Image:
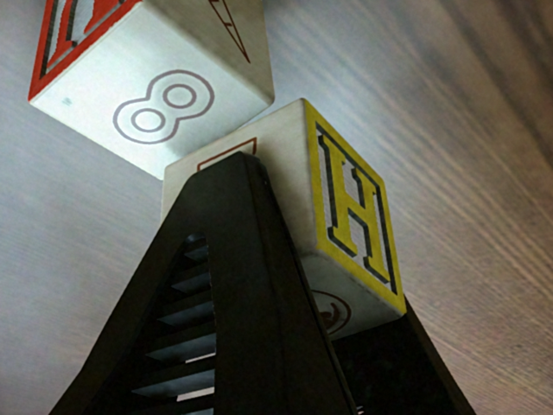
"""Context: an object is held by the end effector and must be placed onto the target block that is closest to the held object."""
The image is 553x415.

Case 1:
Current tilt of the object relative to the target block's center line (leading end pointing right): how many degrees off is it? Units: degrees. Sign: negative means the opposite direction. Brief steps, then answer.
Leading end at (277, 171)
10 mm back along its center line: (279, 216)
If it were straight, that would be at (282, 214)
The difference has a component of 2.8 px left
At about 5.6 px/mm, that's 2.8 / 5.6 = 0.5 mm
Its back end leans asin(0.5 / 10) = 3° that way, so its leading end points right
So: +3
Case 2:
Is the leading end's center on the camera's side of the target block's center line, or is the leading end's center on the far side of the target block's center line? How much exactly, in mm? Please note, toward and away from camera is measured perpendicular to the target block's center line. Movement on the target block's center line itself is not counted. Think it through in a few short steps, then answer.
Leading end at (277, 171), target block at (154, 104)
Gap along the axis ≈ 3.5 mm
Pushed straight on, it lands at (275, 158)
Its miss has a component of 59.0 px away from the camera
Scale that way ≈ 3.9 px/mm
Offset = 59.0 / 3.9 = 15.1 mm
So: 15.1 mm to the far side
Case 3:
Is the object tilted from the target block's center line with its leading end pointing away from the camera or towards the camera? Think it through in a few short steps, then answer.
Leading end at (277, 171)
10 mm back along its center line: (279, 216)
If it were straight, that would be at (282, 214)
The difference has a component of 1.6 px away from the camera
At about 3.38 px/mm, that's 1.6 / 3.38 = 0.5 mm
Its back end leans asin(0.5 / 10) = 3° that way, so its leading end points towards the camera
So: towards
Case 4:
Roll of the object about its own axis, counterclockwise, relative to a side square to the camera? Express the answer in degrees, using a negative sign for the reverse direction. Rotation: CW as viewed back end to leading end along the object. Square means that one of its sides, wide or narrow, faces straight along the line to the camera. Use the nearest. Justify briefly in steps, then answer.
Across its leading end, its midline runs from (214, 200) to (347, 139)
Square to the camera, that would run from (196, 176) to (357, 167)
So it's rolled about 33° counterclockwise
So: +33
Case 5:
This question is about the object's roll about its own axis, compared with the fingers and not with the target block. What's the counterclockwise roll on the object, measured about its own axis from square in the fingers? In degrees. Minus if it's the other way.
-5
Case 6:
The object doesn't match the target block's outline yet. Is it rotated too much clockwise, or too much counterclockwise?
It's rotated too much clockwise.
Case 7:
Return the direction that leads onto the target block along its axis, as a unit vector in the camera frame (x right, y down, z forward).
[-0.09, -0.79, 0.60]
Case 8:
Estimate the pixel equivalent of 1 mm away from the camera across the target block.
4.4
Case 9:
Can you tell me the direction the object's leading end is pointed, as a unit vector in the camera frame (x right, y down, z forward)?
[-0.04, -0.82, 0.57]
